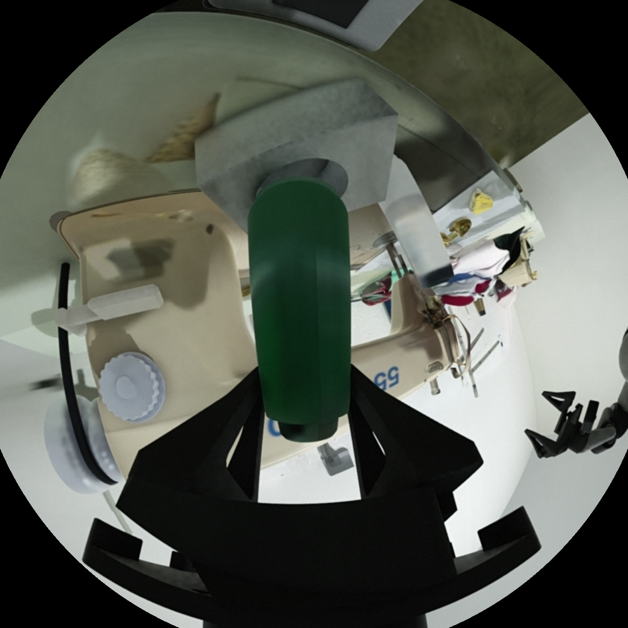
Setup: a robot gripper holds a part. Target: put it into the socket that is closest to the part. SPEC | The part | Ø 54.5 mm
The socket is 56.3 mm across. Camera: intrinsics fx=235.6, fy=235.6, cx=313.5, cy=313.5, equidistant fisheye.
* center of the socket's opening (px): (303, 194)
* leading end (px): (297, 205)
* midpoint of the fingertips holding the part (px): (304, 374)
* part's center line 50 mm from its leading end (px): (300, 288)
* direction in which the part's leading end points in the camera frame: [-0.06, -0.98, 0.18]
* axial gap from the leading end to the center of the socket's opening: 7 mm
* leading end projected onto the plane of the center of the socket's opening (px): (294, 196)
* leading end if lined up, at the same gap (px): (306, 202)
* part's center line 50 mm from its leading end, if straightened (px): (326, 284)
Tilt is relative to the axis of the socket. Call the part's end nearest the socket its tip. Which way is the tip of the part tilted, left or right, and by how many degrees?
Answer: Right, 14.5 degrees
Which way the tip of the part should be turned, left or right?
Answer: It should be turned to the left.
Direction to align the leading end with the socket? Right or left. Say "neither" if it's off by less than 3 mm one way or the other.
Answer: right
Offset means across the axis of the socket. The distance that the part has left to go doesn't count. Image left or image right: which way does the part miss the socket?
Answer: Image left
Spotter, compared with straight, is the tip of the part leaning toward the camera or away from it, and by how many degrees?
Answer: Away from the camera, 3.5°
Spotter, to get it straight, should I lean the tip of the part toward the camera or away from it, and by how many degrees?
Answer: Toward the camera, 3.5°
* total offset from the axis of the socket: 5 mm
